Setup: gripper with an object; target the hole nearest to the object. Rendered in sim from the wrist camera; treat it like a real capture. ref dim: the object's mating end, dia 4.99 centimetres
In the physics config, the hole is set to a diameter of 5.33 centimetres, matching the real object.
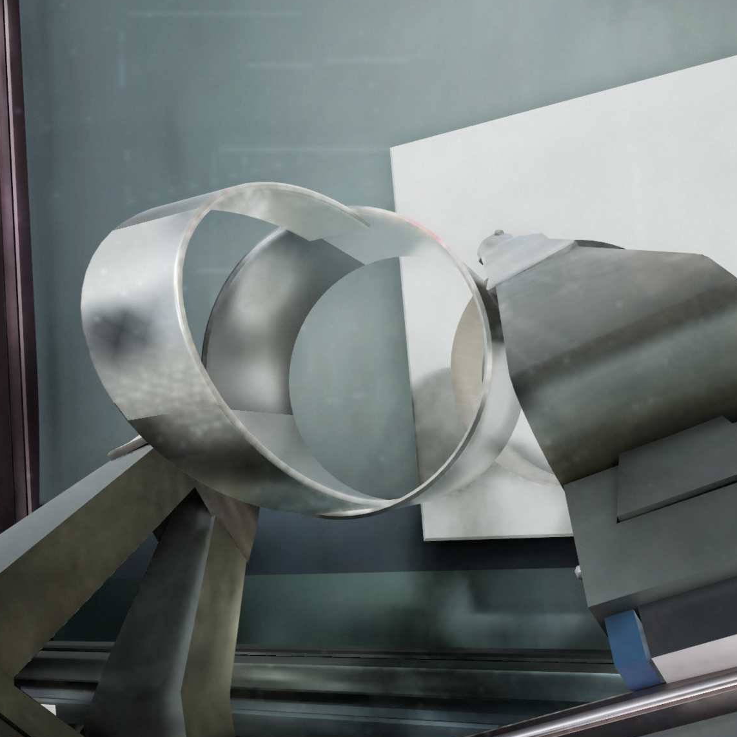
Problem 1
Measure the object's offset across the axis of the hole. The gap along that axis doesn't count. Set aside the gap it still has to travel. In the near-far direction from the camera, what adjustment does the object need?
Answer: Move it nearer the camera.
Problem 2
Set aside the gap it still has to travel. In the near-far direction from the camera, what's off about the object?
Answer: It's too far from the camera.
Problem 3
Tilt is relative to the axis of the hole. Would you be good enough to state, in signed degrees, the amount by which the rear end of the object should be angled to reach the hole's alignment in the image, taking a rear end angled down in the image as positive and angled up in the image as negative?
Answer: +3°
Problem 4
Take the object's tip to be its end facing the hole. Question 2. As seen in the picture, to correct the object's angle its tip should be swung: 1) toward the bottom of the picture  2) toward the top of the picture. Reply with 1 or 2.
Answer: 2
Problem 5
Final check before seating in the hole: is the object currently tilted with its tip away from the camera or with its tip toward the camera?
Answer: It is tilted with its tip 5° away from the camera.
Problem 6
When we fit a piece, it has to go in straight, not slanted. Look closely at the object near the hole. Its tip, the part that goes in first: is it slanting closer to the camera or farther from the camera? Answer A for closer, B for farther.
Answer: B
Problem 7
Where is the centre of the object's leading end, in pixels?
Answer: [399, 377]
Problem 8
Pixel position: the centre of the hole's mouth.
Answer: [567, 363]
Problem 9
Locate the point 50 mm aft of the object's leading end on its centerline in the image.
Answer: [282, 346]
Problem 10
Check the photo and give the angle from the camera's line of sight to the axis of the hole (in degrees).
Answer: 13°
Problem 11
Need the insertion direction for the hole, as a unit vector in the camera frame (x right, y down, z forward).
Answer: [0.43, 0.05, 0.90]
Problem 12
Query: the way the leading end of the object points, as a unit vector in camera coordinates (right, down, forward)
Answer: [0.34, 0.08, 0.94]
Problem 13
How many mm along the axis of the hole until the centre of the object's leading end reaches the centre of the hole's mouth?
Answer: Can't tell exactly when looking along the axis: about 12 to 31 mm. A side view would settle it.
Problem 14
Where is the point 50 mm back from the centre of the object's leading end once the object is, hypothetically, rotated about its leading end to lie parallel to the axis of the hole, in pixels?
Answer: [251, 357]
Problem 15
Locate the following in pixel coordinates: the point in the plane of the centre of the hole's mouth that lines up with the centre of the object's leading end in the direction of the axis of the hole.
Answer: [449, 383]
